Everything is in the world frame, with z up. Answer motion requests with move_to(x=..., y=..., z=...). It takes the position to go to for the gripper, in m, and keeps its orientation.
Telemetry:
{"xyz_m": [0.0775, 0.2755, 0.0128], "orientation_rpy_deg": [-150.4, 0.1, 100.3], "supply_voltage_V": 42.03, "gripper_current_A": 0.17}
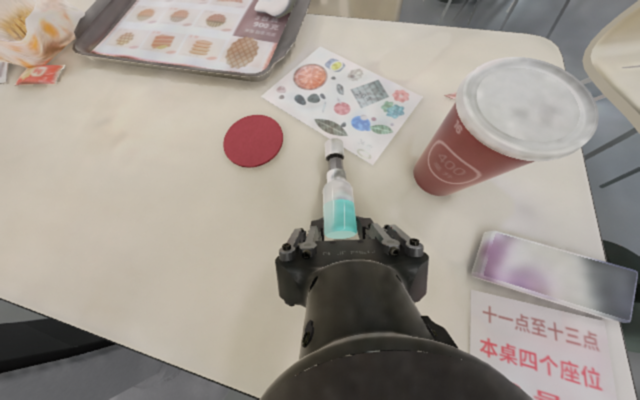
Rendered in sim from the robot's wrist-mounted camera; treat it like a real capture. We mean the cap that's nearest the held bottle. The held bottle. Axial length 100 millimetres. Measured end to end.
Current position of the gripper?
[0.0775, 0.2755, 0.0128]
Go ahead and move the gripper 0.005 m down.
move_to(x=0.0775, y=0.2755, z=0.0078)
